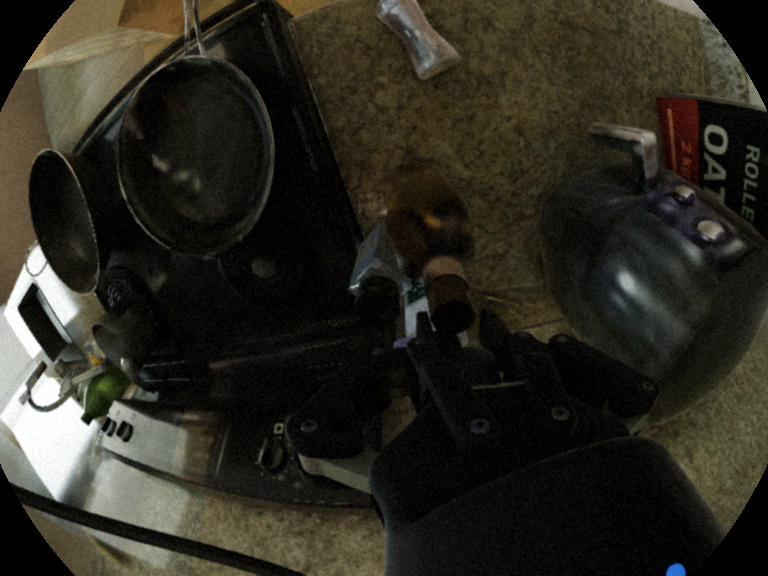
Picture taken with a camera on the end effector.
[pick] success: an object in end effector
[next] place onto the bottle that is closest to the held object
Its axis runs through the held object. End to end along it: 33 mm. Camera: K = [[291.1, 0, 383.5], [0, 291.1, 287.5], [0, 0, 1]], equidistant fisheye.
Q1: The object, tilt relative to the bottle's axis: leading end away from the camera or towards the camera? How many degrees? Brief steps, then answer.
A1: If it were straight, the object would be seen about 49° from end-on
It's seen about 54° from end-on
Its tail end leans 54 - 49 = 5° away from the camera, so its leading end points towards the camera
Answer: 5° towards
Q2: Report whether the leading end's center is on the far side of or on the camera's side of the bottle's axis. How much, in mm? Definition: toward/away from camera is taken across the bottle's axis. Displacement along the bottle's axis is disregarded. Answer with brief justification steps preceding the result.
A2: Leading end at (465, 365), bottle at (453, 318)
Gap along the axis ≈ 25.7 mm
Pushed straight on, it lands at (457, 331)
Its miss has a component of 13.9 px away from the camera
Scale that way ≈ 1.34 px/mm
Offset = 13.9 / 1.34 = 10.4 mm
Answer: 10.4 mm to the far side
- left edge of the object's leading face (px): (435, 371)
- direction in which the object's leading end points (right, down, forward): [0.02, -0.60, 0.80]
